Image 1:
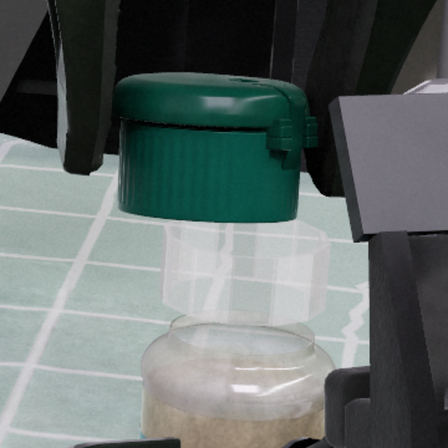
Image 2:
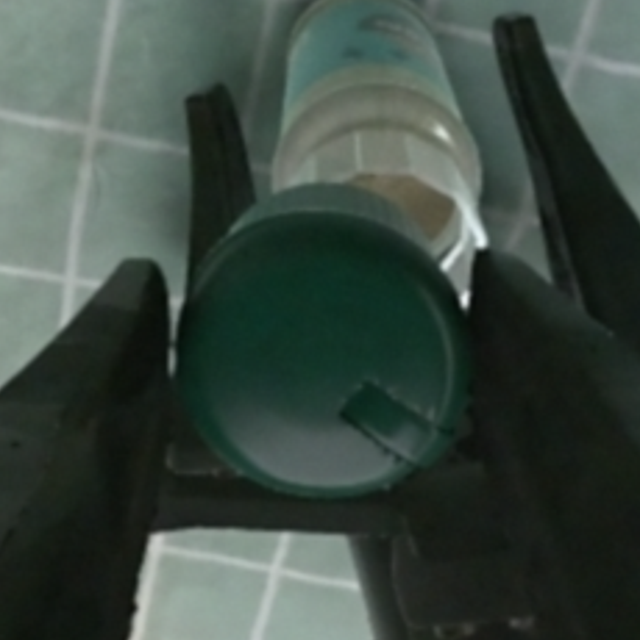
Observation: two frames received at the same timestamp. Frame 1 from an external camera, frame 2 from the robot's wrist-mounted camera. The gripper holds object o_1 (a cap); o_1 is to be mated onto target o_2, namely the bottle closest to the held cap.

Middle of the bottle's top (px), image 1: x=246, y=234
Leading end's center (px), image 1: x=206, y=214
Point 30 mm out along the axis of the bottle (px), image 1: x=258, y=77
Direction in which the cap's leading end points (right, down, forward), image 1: [-0.05, 0.99, 0.11]
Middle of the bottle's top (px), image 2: x=380, y=259
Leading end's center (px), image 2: x=326, y=290
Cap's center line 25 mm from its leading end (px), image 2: x=325, y=376
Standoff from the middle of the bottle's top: 4.4 mm
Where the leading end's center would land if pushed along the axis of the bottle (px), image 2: x=326, y=273
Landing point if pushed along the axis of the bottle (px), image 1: x=205, y=236

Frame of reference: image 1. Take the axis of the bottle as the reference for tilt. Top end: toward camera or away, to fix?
toward

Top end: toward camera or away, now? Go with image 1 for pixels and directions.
away

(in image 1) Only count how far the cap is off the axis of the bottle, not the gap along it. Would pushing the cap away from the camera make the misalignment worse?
No

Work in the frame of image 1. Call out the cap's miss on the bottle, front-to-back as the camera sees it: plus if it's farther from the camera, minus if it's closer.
-3.7 mm

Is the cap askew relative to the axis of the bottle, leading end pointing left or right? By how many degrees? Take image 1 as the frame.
Right, 1°
